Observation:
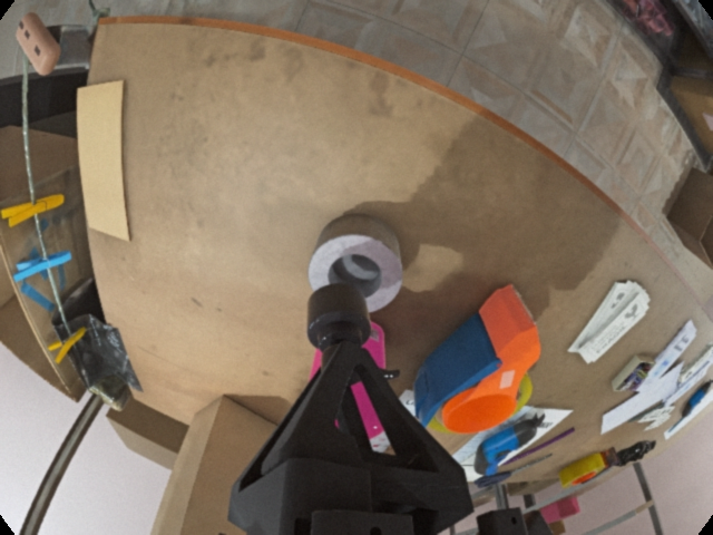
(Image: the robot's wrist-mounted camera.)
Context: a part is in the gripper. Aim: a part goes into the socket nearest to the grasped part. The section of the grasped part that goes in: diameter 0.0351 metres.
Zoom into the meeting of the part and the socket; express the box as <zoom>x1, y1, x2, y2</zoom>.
<zoom>270, 210, 430, 370</zoom>
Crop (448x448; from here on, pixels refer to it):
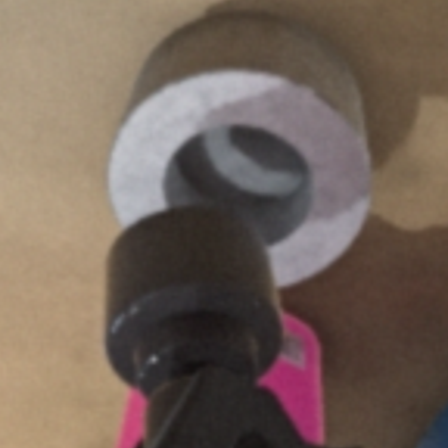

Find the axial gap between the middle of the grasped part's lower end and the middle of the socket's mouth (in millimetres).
29

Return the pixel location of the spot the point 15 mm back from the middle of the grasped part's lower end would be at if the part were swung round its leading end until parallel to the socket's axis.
[179, 318]

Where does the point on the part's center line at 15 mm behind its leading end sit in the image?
[192, 322]

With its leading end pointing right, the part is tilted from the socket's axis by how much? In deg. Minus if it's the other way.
-10

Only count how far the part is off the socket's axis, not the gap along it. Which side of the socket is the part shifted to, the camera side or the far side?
The far side, 2 mm.

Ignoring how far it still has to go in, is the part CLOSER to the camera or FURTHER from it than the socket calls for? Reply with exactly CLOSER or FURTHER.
FURTHER

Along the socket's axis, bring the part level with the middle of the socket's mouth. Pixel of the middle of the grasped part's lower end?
[200, 194]

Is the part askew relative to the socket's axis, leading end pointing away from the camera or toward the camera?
Toward

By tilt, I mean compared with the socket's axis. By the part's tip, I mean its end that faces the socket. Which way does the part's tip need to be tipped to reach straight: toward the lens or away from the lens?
Away from the lens, by 3°.

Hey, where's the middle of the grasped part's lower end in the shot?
[187, 270]

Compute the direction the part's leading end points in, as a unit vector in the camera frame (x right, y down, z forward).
[-0.11, -0.59, 0.80]

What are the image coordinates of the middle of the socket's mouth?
[238, 191]

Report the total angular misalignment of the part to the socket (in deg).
10
